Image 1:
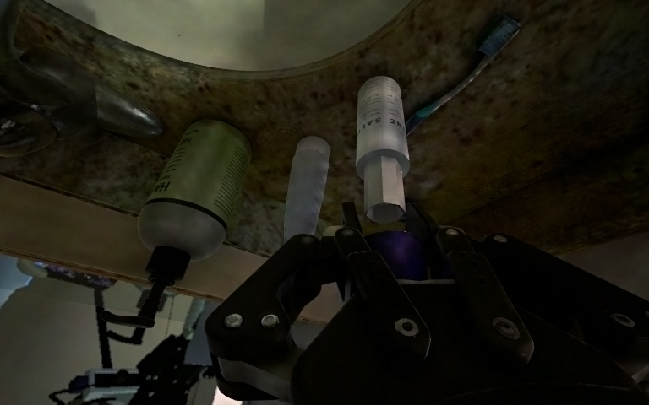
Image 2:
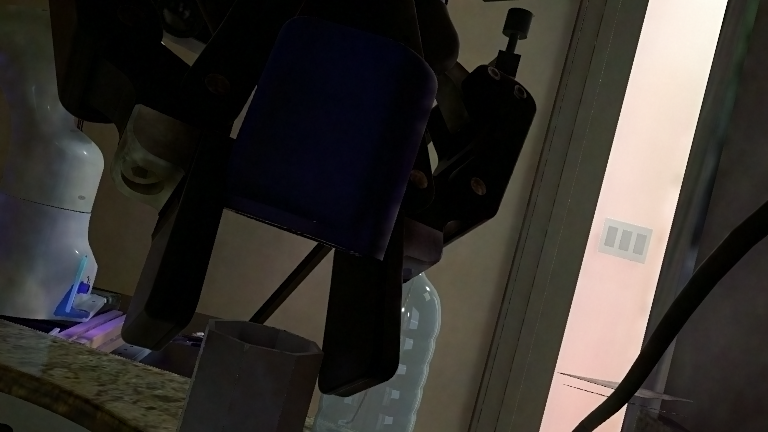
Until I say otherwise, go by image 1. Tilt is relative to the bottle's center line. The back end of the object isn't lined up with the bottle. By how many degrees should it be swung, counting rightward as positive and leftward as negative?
-4°
